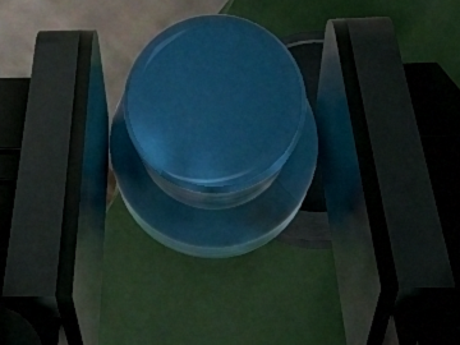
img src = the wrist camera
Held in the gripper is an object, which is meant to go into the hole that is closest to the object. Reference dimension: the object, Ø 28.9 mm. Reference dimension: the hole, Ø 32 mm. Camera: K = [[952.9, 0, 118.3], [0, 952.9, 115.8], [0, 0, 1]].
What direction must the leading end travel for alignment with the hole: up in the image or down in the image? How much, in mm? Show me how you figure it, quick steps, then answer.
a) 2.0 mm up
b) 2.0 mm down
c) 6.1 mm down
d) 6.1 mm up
Leading end at [212, 160], hole at [317, 140]
Gap along the axis ≈ 13.1 mm
Pushed straight in, it lands at [220, 151]
Its miss has a component of 12.5 px down in the image
Scale that way ≈ 6.2 px/mm
Offset = 12.5 / 6.2 = 2.0 mm
Final answer: a

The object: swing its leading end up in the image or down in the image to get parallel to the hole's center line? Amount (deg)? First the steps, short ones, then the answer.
Leading end at [212, 160]
30 mm back along its center line: [213, 127]
If it were straight, that would be at [185, 187]
The difference has a component of 59.8 px up in the image
At about 8.43 px/mm, that's 59.8 / 8.43 = 7.1 mm
Its tail end leans asin(7.1 / 30) = 14° that way, so its leading end points down in the image
Final answer: up, 14°

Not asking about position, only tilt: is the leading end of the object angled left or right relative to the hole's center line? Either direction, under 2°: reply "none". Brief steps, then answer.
Leading end at [212, 160]
30 mm back along its center line: [213, 127]
If it were straight, that would be at [185, 187]
The difference has a component of 26.7 px right
At about 8.44 px/mm, that's 26.7 / 8.44 = 3.2 mm
Its tail end leans asin(3.2 / 30) = 6° that way, so its leading end points left
Final answer: left

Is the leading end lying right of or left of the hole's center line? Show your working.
Leading end at [212, 160], hole at [317, 140]
Gap along the axis ≈ 13.1 mm
Pushed straight in, it lands at [220, 151]
Its miss has a component of 96.5 px left
Scale that way ≈ 6.29 px/mm
Offset = 96.5 / 6.29 = 15.3 mm
Final answer: left
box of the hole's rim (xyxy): [216, 39, 422, 240]
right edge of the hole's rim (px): [422, 142]
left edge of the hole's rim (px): [216, 139]
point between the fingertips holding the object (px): [213, 114]
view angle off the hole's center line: 5°
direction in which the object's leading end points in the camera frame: [0.09, 0.17, 0.98]
